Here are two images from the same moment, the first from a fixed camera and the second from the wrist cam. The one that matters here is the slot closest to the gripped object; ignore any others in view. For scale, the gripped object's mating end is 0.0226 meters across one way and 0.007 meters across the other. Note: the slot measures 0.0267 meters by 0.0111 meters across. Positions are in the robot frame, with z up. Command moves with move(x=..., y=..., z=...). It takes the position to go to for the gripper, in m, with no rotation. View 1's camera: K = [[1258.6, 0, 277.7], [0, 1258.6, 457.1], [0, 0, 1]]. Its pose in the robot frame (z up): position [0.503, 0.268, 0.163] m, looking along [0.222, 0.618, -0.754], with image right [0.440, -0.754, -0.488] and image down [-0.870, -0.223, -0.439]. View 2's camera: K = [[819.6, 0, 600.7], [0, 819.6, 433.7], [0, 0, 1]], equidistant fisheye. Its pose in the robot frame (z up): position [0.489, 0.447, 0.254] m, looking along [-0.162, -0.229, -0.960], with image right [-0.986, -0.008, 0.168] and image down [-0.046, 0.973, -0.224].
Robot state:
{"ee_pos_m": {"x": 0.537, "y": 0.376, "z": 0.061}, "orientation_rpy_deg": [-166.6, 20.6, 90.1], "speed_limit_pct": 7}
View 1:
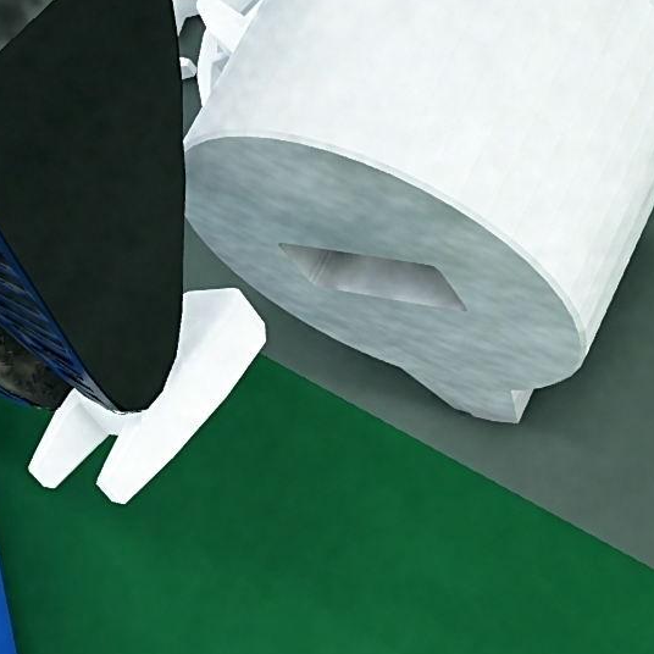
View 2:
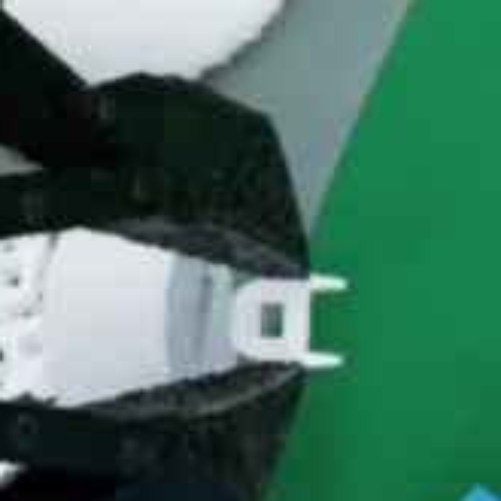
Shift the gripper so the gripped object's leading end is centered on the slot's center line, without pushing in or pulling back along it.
move(x=0.537, y=0.370, z=0.046)
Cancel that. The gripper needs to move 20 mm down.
move(x=0.537, y=0.376, z=0.041)
